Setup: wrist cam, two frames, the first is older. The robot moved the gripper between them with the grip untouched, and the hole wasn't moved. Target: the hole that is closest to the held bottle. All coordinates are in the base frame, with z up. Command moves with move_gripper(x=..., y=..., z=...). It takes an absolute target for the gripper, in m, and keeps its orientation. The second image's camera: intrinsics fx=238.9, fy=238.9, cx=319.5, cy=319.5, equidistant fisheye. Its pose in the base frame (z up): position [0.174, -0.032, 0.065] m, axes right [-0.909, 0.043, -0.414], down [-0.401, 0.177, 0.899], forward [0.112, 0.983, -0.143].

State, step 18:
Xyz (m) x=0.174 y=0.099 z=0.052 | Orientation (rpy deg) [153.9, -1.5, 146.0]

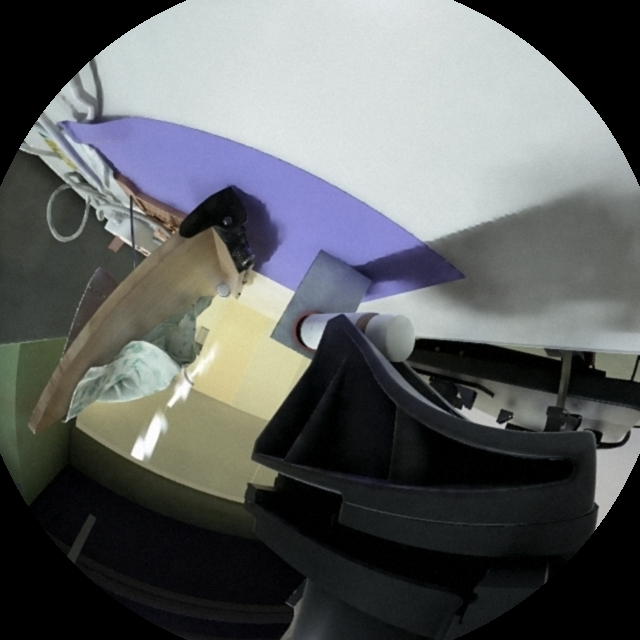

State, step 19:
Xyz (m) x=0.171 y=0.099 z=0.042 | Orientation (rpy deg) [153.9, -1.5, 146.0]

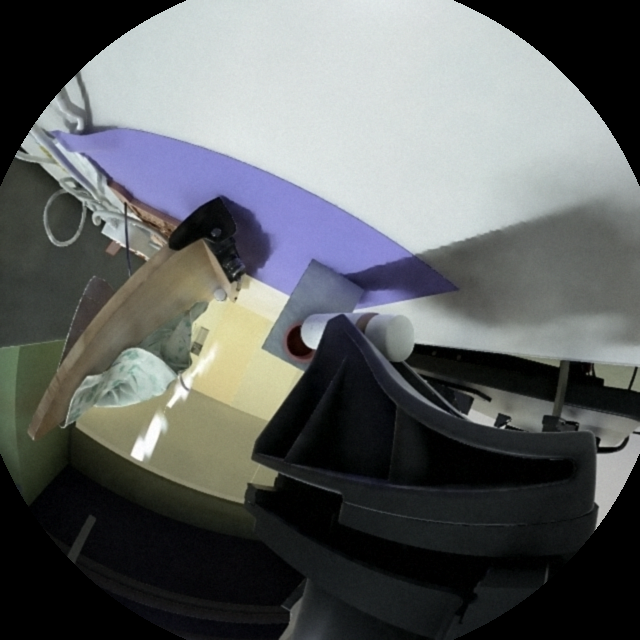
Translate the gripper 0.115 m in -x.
move_gripper(x=0.056, y=0.099, z=0.042)
